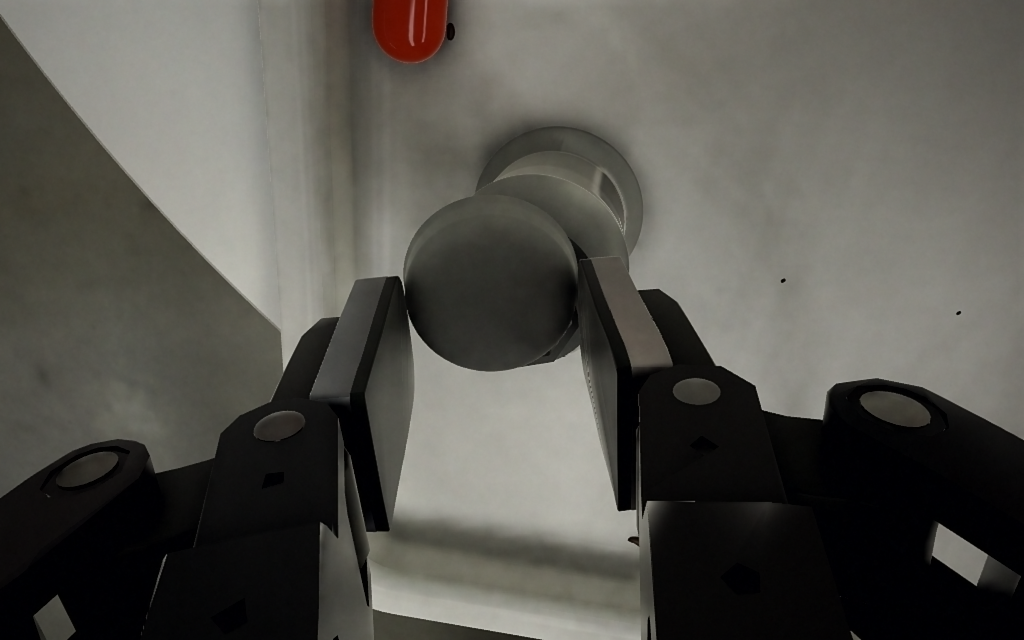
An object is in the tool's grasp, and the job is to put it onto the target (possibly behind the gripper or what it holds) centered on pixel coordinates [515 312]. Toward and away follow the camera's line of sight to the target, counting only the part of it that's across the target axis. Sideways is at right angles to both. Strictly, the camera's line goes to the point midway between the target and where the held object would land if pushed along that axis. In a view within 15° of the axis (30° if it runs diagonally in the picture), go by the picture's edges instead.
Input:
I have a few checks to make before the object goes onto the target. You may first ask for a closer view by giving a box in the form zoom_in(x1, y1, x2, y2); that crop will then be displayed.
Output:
zoom_in(310, 50, 650, 390)
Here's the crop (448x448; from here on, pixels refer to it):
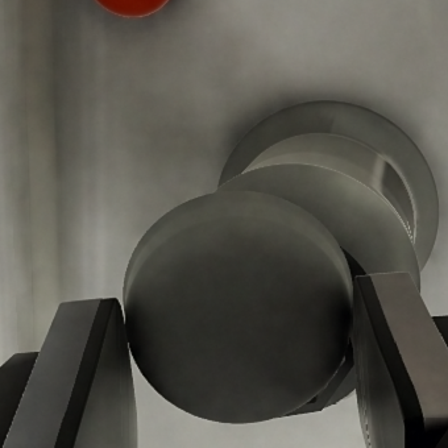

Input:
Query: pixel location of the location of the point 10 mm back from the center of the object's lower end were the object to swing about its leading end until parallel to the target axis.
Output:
(222,330)

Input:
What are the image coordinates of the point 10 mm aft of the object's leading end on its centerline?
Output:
(238,336)

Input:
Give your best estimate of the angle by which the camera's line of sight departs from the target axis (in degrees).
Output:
25°

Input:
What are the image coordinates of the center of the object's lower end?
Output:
(238,301)

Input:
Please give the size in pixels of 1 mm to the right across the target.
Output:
7.2

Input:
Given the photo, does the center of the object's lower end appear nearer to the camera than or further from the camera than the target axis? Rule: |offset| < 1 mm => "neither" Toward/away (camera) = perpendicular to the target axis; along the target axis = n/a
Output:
nearer

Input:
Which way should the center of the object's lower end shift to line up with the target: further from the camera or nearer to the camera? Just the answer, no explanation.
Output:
further

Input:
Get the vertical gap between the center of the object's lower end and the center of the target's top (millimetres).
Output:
6.1 mm

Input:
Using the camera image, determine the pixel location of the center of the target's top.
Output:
(270,345)

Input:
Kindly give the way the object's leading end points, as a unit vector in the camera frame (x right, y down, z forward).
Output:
[-0.03, -0.47, 0.88]

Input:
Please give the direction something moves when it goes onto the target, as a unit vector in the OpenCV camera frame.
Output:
[0.17, -0.40, 0.90]

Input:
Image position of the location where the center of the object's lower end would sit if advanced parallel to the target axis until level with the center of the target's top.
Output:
(247,285)
